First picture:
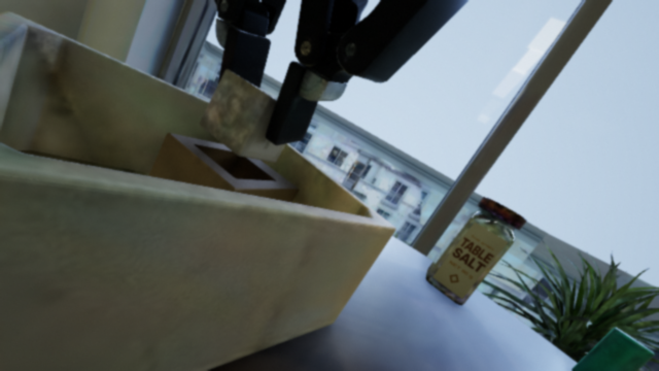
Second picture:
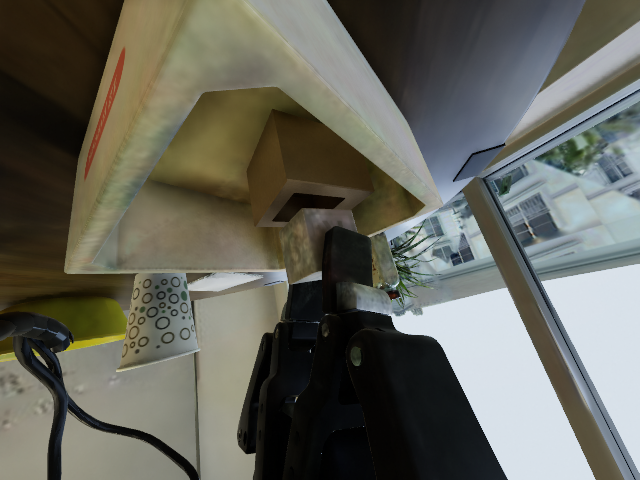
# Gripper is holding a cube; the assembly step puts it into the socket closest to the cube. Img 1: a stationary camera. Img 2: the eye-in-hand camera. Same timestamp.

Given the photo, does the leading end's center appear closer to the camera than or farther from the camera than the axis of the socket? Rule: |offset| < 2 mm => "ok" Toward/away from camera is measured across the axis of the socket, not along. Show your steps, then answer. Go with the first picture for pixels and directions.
The first picture: leading end at (239, 145), socket at (237, 163)
The second picture: leading end at (313, 220), socket at (307, 210)
Let g be the gap along the axis, d the offset away from the first picture's camera, and s the offset to the right in the first picture
s ≈ -3.4 mm
In the first picture it looks 9.0 mm out along the axis: 0.96 g + 0.29 d = 9.0
In the second picture it looks 2.0 mm across the axis (right is positive): 0.99 d + 0.13 s = 2.0
Solving: g = 8.6 mm, d = 2.5 mm
Answer: farther
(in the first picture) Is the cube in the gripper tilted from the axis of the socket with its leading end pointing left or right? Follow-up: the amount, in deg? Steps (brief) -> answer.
Leading end at (239, 145)
30 mm back along its center line: (267, 93)
If it were straight, that would be at (265, 92)
The difference has a component of 1.8 px right
At about 2.16 px/mm, that's 1.8 / 2.16 = 0.8 mm
Its back end leans asin(0.8 / 30) = 2° that way, so its leading end points left
Answer: 2° left
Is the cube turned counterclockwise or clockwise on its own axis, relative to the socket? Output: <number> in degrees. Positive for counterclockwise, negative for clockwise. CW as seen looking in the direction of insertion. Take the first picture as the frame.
1
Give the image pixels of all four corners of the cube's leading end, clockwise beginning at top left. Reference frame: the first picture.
(197, 124), (240, 136), (275, 163), (237, 156)
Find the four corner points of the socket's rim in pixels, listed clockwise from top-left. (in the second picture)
(294, 192), (346, 197), (317, 222), (271, 221)
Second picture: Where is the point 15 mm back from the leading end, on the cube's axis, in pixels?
(320, 247)
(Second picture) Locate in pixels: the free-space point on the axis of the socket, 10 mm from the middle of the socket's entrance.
(311, 226)
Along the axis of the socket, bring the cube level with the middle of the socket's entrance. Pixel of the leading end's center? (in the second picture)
(310, 206)
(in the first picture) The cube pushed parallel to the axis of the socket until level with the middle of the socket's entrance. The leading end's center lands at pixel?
(232, 159)
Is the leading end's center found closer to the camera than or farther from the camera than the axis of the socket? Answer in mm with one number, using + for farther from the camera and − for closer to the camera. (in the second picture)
-3.7
